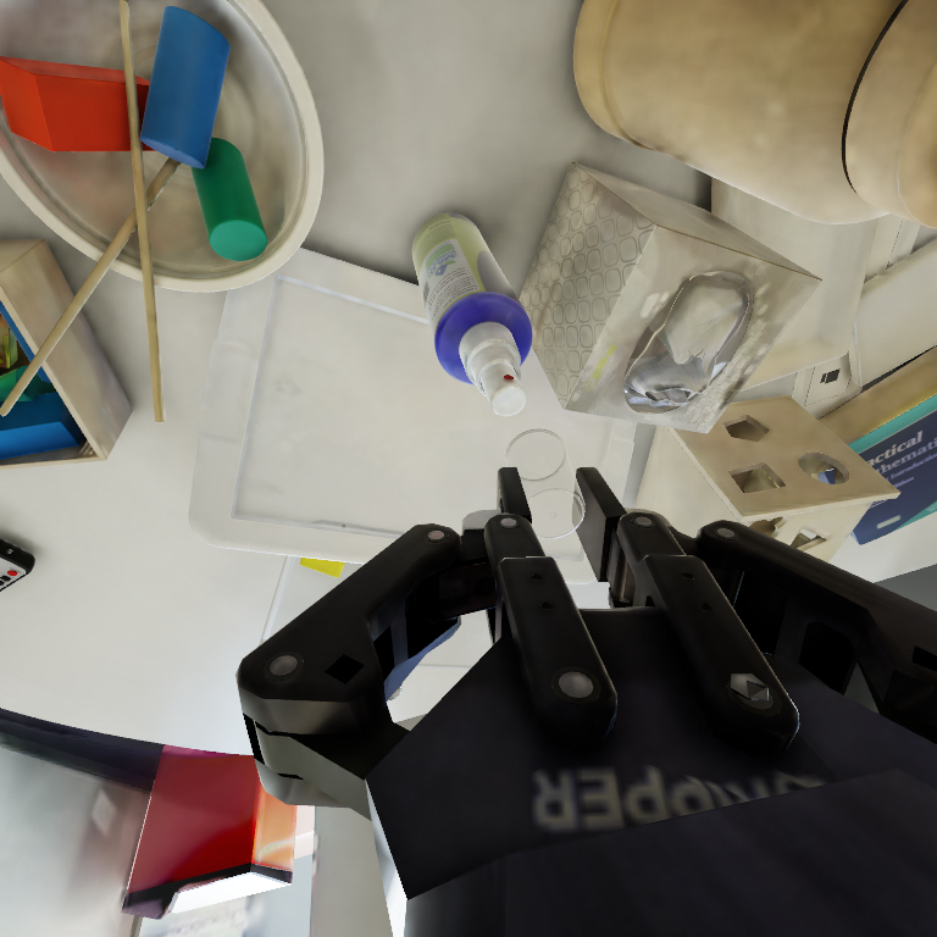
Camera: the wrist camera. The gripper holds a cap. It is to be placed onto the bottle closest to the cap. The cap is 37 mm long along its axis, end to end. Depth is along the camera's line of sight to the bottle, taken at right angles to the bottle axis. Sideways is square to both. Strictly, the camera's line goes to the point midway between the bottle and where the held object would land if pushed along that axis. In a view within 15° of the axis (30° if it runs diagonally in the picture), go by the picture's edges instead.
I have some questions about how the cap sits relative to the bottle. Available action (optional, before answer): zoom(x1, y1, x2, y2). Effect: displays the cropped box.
zoom(370, 350, 620, 600)
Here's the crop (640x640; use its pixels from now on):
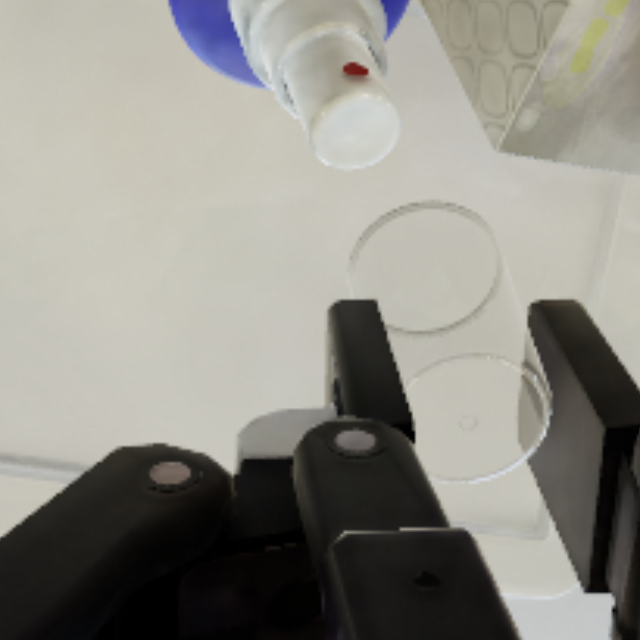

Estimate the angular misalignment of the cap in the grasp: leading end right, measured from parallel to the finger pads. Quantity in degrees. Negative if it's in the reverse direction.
-0.5

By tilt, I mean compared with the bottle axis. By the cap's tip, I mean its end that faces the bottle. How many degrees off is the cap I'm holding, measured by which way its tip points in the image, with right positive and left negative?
3.6°

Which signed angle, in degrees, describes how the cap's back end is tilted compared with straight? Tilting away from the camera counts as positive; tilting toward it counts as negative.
-12.8°

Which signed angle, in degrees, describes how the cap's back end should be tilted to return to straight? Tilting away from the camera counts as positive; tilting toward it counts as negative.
+12.8°
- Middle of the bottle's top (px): (357,133)
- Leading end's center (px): (425,270)
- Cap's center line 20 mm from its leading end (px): (446,345)
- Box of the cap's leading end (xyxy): [347, 201, 502, 335]
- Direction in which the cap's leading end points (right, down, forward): [-0.03, -0.53, 0.85]
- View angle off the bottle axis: 37.6°
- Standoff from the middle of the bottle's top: 37.2 mm
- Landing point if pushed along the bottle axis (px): (365,128)
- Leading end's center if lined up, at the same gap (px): (414,276)
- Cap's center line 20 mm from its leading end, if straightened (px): (464,365)
